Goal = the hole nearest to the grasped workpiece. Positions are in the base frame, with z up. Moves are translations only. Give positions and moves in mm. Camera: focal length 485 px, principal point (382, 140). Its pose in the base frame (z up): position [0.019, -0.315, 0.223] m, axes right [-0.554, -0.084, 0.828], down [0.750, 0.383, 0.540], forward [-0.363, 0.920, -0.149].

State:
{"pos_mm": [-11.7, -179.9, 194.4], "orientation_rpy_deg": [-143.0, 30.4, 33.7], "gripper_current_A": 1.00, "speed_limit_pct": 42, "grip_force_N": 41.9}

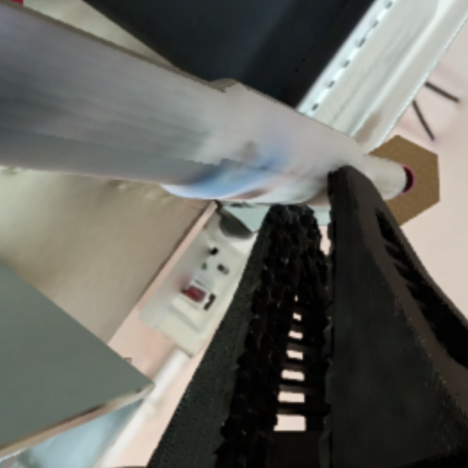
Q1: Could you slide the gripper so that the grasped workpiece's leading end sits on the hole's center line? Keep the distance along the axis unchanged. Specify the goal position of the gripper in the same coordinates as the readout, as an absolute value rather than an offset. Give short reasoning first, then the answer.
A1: Now at [-11.7, -179.9, 194.4]
Move by [2.7, 1.1, -6.6]
x: -11.7 + 2.7 = -9.0
y: -179.9 + 1.1 = -178.8
z: 194.4 - 6.6 = 187.8
Final answer: [-9.0, -178.8, 187.8]
